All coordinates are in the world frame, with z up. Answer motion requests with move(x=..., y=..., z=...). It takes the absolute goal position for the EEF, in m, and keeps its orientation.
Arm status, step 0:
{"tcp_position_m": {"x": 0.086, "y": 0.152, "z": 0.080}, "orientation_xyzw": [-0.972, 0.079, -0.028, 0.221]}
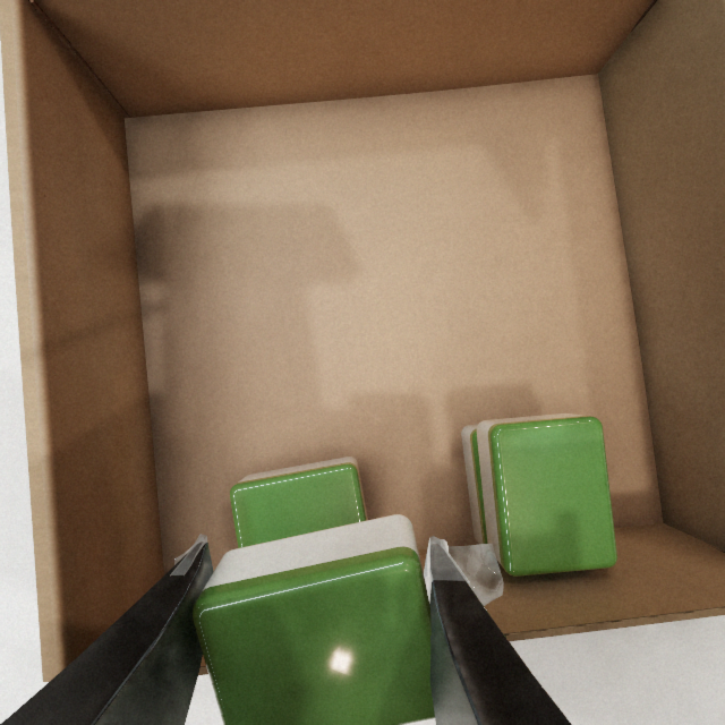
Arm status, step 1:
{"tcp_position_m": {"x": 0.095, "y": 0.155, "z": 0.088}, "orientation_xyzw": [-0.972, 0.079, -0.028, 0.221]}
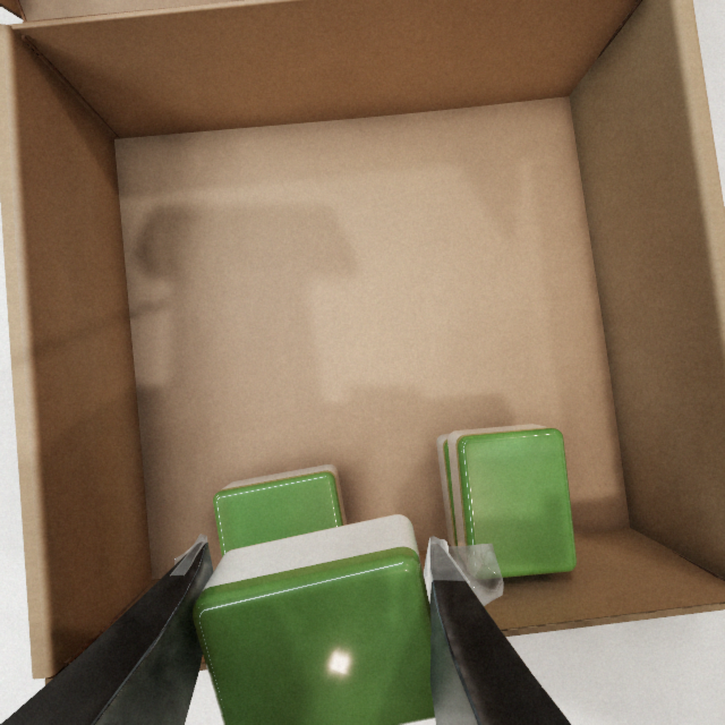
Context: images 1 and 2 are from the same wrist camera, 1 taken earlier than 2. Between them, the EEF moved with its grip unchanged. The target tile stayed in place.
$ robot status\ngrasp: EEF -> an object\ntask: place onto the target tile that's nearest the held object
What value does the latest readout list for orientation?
[-0.972, 0.079, -0.028, 0.221]
